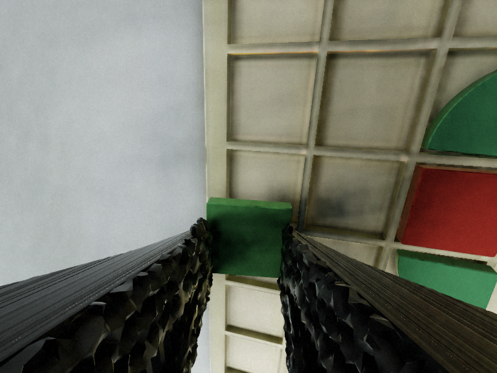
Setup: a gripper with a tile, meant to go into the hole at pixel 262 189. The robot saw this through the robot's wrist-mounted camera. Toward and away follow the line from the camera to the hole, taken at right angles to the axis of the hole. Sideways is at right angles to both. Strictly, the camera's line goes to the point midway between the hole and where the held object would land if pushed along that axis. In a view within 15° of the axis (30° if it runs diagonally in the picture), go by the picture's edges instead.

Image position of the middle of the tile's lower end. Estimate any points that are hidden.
(247,235)

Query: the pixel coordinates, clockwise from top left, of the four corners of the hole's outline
(225,147), (305,154), (297,228), (225,218)

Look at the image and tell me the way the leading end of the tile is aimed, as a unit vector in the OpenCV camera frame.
[0.03, -0.34, 0.94]

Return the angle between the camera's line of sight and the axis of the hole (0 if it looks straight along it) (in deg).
22

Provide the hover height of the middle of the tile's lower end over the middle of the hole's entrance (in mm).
11.3

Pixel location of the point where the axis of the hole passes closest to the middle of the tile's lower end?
(255,200)

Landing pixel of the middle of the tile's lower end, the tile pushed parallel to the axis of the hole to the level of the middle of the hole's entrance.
(254,220)

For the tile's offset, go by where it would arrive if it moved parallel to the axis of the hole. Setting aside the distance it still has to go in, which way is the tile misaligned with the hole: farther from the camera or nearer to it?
Farther

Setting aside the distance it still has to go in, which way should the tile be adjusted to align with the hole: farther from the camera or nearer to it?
Nearer

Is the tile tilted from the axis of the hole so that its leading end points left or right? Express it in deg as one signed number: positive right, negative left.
-11

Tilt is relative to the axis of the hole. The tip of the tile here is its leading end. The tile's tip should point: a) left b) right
b
